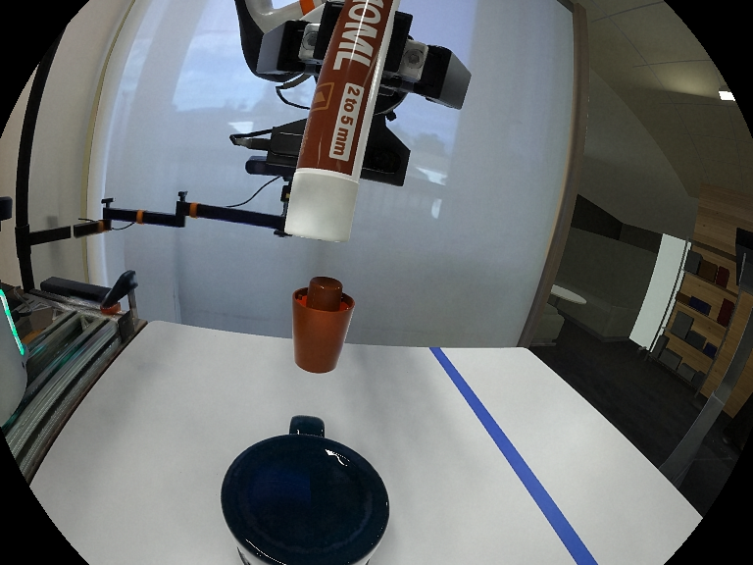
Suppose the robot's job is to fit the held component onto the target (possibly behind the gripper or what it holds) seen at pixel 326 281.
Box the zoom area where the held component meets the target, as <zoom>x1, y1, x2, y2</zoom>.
<zoom>160, 80, 420, 340</zoom>
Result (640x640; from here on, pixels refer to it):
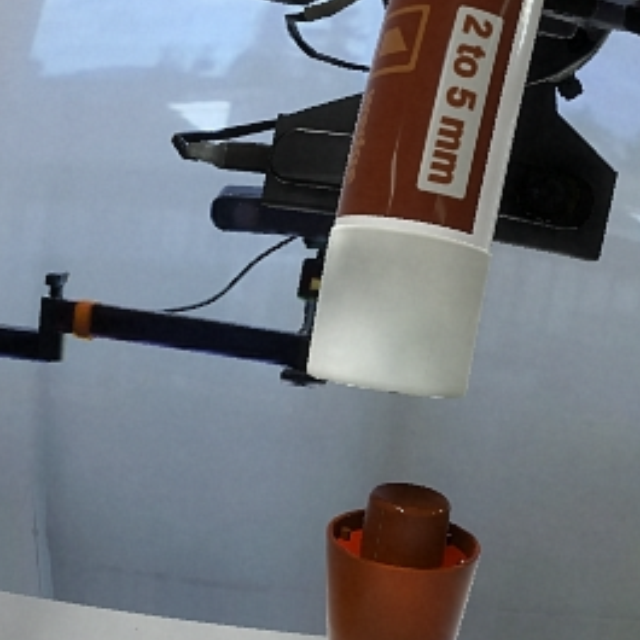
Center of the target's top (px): (410, 494)
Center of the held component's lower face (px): (386, 384)
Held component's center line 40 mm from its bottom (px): (455, 44)
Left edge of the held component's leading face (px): (307, 372)
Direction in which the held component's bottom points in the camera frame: [-0.18, 0.96, 0.21]
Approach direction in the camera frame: [-0.20, 0.93, 0.30]
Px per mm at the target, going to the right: 8.4
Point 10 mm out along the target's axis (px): (423, 413)
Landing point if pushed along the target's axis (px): (370, 495)
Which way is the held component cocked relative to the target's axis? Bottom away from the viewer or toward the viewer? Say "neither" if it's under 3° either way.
Toward
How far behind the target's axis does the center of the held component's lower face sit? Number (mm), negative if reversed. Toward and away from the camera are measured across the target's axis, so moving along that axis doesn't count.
-2
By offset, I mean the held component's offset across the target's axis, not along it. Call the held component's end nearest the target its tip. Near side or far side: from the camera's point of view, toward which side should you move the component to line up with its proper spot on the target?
Far side
